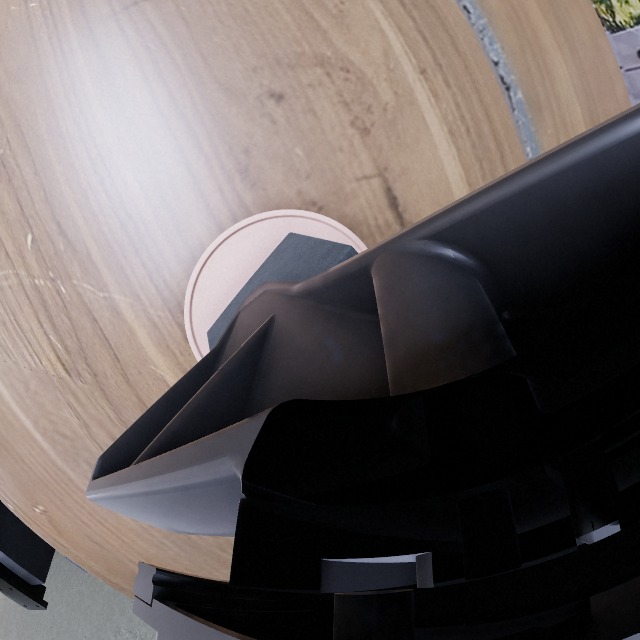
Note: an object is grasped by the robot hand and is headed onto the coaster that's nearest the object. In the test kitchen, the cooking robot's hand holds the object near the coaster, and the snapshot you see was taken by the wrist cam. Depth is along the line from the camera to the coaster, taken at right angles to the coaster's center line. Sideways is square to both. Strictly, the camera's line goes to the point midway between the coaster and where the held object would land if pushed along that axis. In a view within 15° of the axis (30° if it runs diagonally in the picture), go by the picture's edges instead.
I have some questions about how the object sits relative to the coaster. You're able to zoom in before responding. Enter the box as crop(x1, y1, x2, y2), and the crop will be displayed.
crop(130, 140, 430, 440)
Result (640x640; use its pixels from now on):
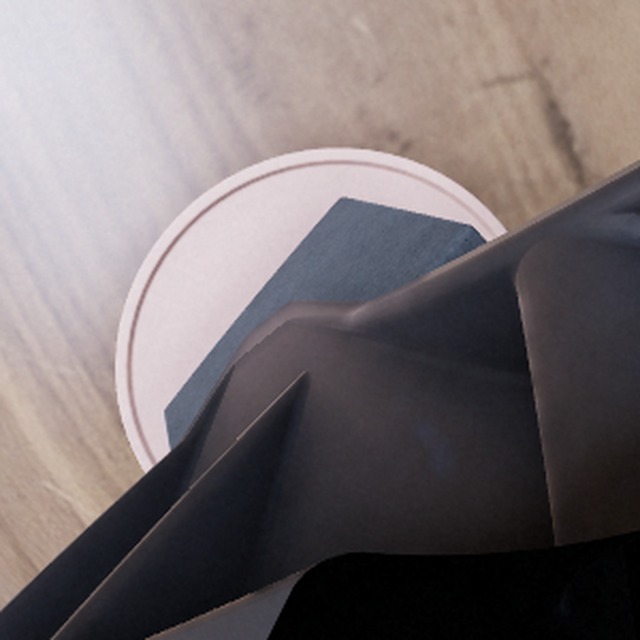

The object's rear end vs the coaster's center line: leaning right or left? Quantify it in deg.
Right, 6°

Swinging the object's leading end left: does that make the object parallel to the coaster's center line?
No

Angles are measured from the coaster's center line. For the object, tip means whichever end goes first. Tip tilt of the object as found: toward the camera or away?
As found, the tip is tilted 6° toward the camera.

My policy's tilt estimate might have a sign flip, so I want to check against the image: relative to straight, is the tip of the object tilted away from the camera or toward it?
The tip is tilted toward the camera.
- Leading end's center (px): x=345, y=380
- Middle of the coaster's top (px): x=339, y=375
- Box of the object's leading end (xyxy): [160, 193, 506, 537]
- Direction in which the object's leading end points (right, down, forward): [-0.38, -0.32, 0.87]
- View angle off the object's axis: 26°
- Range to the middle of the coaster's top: 14.3 cm
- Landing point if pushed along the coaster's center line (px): x=339, y=370
